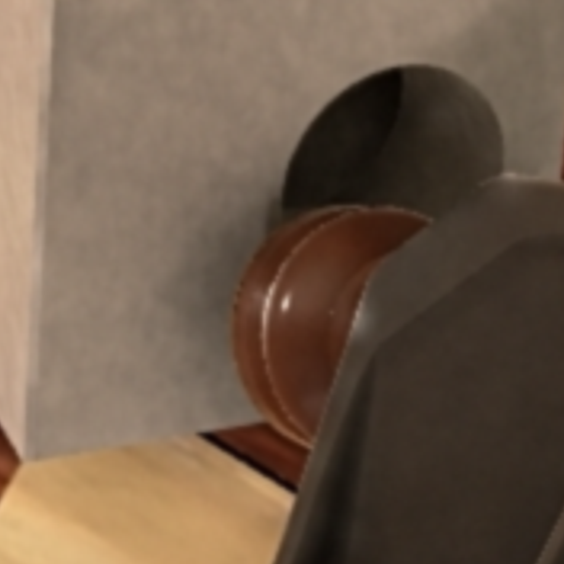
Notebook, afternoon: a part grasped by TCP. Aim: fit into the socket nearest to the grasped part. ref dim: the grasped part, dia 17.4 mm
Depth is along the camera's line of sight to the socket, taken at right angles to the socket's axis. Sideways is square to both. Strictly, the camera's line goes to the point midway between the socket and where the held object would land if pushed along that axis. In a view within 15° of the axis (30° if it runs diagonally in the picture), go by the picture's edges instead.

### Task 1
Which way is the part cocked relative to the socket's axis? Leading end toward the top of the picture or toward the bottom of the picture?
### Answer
down
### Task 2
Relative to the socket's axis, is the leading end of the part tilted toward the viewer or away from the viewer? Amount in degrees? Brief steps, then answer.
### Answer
Leading end at (341, 327)
10 mm back along its center line: (405, 340)
If it were straight, that would be at (410, 397)
The difference has a component of 33.1 px toward the viewer
At about 11.44 px/mm, that's 33.1 / 11.44 = 2.9 mm
Its rear end leans asin(2.9 / 10) = 17° that way, so its leading end points away from the viewer
Final answer: away, 17°
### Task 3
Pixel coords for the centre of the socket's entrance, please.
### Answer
(395, 182)
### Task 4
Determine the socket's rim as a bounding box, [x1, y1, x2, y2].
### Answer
[282, 64, 503, 297]
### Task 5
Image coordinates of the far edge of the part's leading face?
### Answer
(430, 395)
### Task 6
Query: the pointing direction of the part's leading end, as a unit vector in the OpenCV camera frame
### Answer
[-0.33, 0.12, 0.93]
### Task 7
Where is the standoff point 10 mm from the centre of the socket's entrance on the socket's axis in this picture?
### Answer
(464, 241)
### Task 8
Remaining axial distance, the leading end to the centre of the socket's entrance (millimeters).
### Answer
6.3 mm
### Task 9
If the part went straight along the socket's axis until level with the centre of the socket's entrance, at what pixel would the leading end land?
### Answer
(302, 287)
